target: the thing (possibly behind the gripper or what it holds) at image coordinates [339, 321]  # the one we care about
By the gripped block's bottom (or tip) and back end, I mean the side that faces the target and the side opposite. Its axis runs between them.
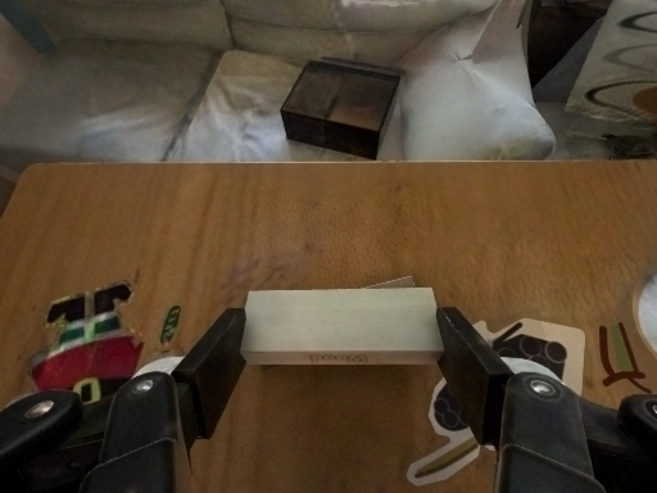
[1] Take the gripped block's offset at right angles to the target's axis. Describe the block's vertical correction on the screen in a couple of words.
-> Move it up

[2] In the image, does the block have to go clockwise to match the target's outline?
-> No.

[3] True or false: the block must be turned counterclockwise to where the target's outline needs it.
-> True

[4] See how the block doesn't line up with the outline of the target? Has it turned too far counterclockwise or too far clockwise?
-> clockwise

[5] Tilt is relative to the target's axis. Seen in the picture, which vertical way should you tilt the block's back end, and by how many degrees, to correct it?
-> Down, 20°

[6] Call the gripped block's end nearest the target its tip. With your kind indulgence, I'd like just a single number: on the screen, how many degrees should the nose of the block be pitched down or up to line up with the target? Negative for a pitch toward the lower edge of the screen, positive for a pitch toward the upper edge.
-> +20°
